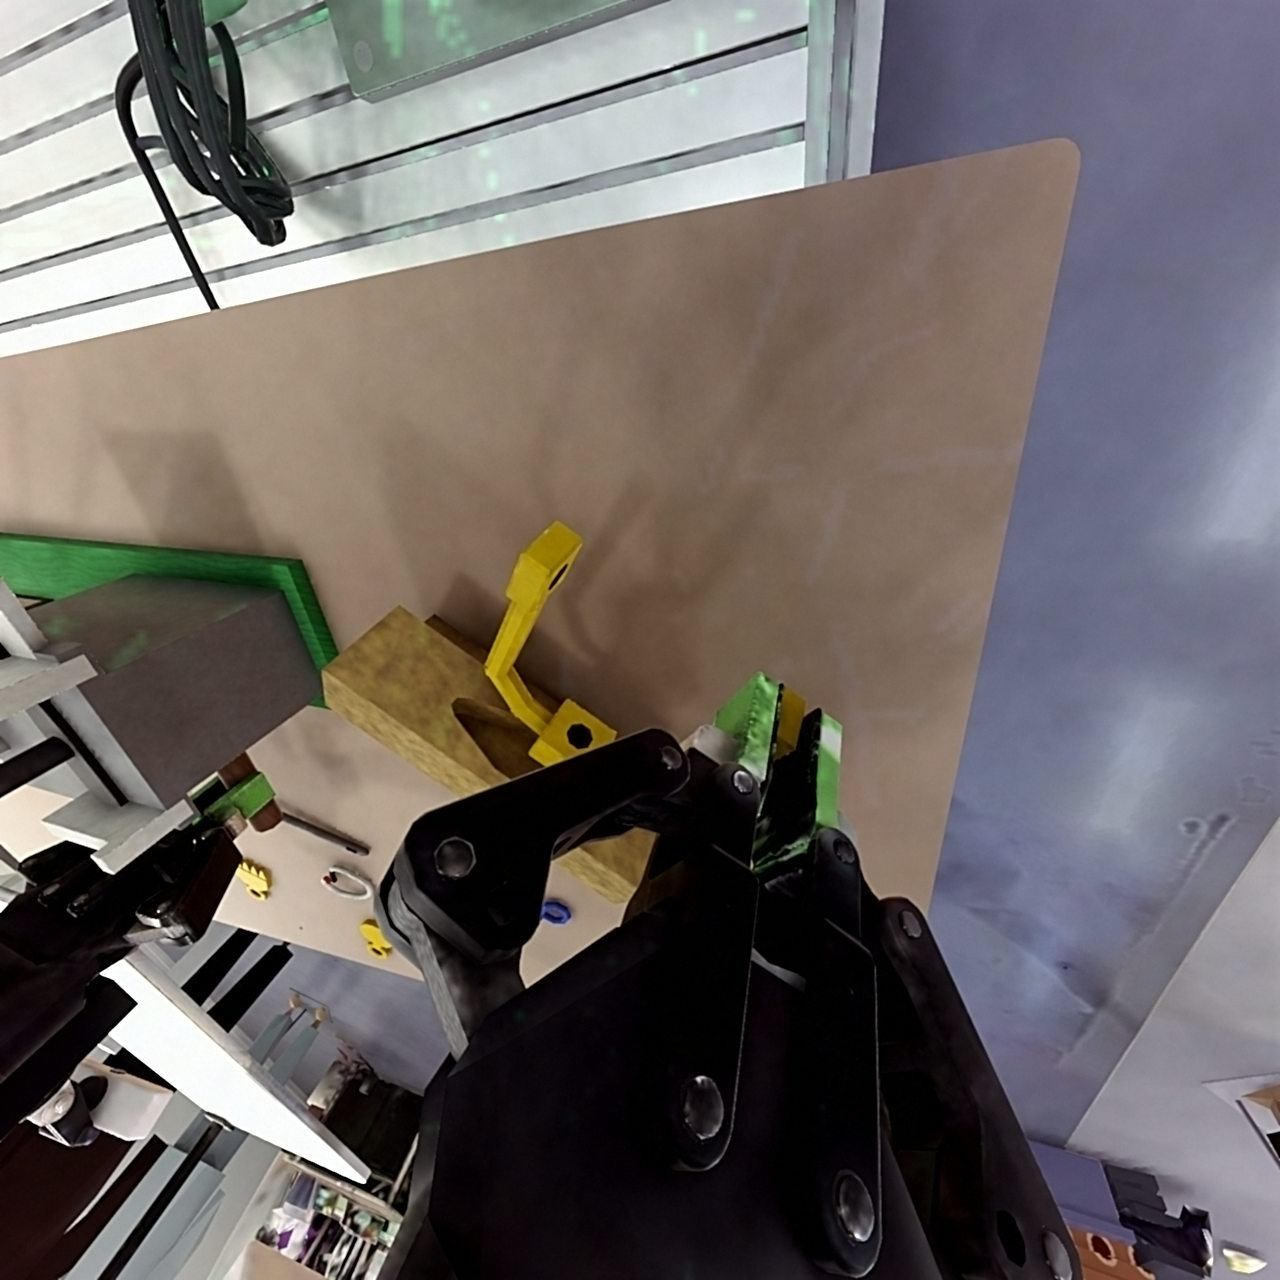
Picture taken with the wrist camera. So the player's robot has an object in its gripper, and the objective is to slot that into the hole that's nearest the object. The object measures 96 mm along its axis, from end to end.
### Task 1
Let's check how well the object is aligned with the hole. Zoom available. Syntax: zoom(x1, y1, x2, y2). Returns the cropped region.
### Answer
zoom(370, 560, 750, 940)
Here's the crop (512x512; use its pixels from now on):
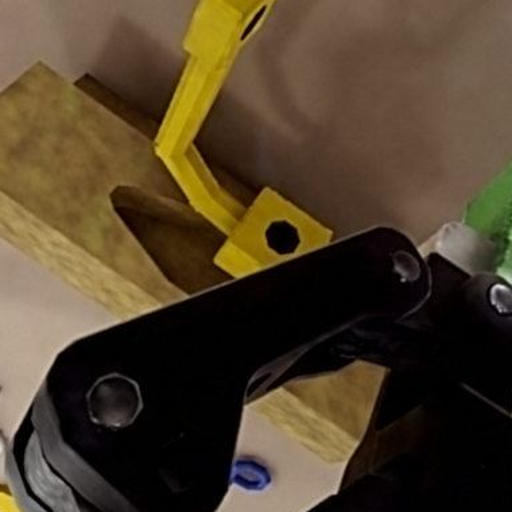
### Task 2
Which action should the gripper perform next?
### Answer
Swing the object's rear end 3 deg toward the bottom of the picture, pivoting on its leading end. Shift the object 11.4 mm to the left and 5.1 mm toward the bottom of the picture. Then guide it straight in.
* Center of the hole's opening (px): (225, 269)
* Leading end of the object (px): (265, 256)
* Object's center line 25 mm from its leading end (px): (293, 225)
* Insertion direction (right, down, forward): [-0.43, 0.47, 0.77]
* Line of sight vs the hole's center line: 23 deg
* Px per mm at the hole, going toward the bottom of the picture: 3.2
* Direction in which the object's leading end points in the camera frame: [-0.43, 0.51, 0.74]
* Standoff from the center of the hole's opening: 3.3 mm
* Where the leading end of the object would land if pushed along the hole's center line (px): (262, 259)
